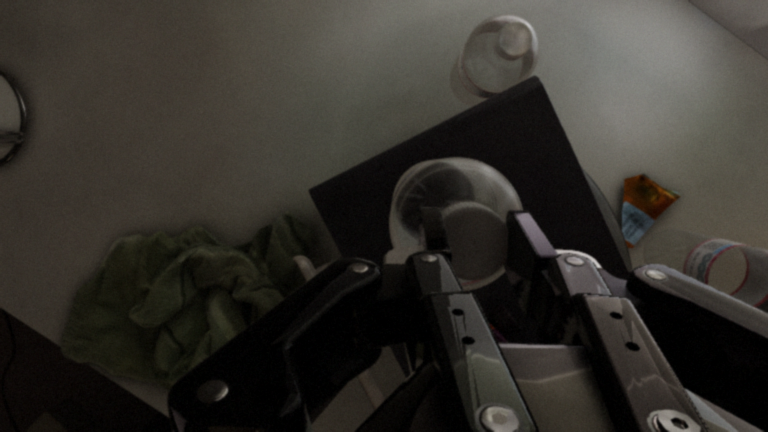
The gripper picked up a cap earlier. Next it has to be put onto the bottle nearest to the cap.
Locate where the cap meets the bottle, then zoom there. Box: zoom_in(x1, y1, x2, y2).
zoom_in(370, 150, 500, 280)
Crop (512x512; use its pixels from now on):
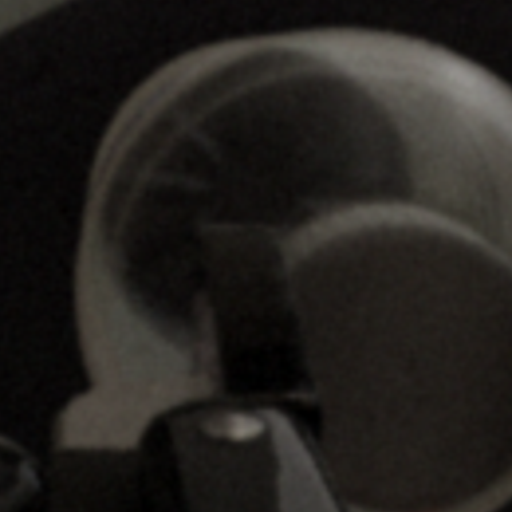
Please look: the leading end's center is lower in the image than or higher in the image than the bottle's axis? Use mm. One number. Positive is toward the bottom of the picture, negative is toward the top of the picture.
-1.5
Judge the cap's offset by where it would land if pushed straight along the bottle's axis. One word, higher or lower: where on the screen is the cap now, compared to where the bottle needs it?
higher
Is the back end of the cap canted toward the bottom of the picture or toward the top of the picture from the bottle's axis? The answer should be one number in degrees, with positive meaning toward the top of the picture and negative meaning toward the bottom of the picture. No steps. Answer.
0
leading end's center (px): [382, 346]
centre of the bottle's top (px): [380, 339]
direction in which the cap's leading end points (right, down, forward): [0.02, -0.11, 0.99]
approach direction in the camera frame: [0.03, -0.12, 0.99]
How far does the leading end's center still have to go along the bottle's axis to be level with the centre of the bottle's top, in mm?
Can't tell exactly from nearly end-on: about 0 to 20 mm. A side view would settle it.
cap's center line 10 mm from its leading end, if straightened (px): [399, 365]
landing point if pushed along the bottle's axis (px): [364, 324]
